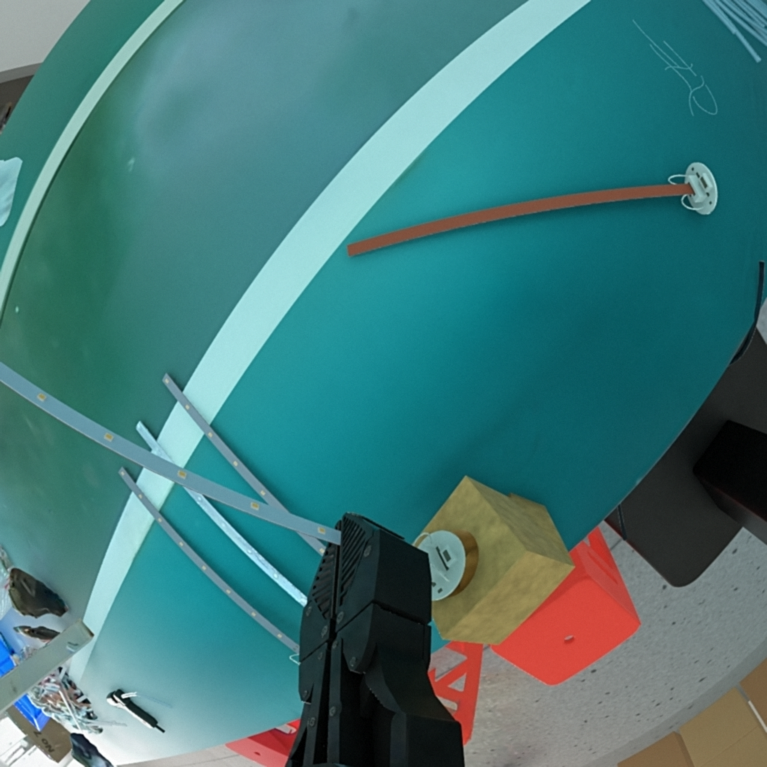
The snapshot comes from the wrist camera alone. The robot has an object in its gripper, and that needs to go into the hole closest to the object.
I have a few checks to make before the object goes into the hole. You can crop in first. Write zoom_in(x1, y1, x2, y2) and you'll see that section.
zoom_in(180, 400, 530, 750)
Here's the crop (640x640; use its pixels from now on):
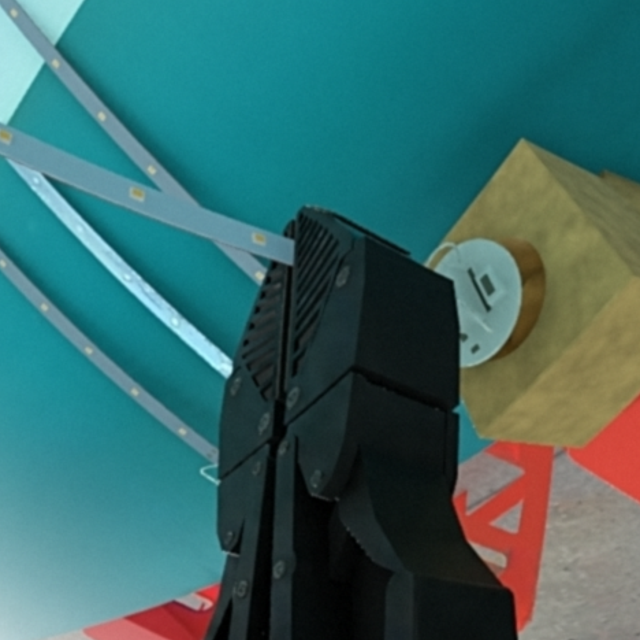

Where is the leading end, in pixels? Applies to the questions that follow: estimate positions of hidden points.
(471, 302)

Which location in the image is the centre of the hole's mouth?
(496, 298)

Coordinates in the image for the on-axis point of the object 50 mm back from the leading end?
(345, 269)

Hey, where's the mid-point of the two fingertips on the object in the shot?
(333, 240)

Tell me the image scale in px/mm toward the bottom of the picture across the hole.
3.0

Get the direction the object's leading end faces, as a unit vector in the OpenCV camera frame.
[0.77, 0.46, 0.43]

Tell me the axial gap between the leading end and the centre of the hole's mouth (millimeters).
11.4 mm

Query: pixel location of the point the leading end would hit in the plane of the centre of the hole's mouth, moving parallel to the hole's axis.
(497, 310)

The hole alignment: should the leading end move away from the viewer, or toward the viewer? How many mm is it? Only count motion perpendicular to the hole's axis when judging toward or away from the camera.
away, 2.3 mm

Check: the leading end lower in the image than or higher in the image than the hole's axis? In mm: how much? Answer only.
lower, 3.8 mm

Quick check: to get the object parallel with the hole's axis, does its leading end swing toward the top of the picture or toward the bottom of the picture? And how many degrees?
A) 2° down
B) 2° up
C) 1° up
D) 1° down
A

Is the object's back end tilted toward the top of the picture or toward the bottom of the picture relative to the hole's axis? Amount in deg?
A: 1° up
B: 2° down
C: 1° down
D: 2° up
B

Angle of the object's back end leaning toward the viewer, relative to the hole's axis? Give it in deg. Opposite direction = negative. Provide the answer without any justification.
5
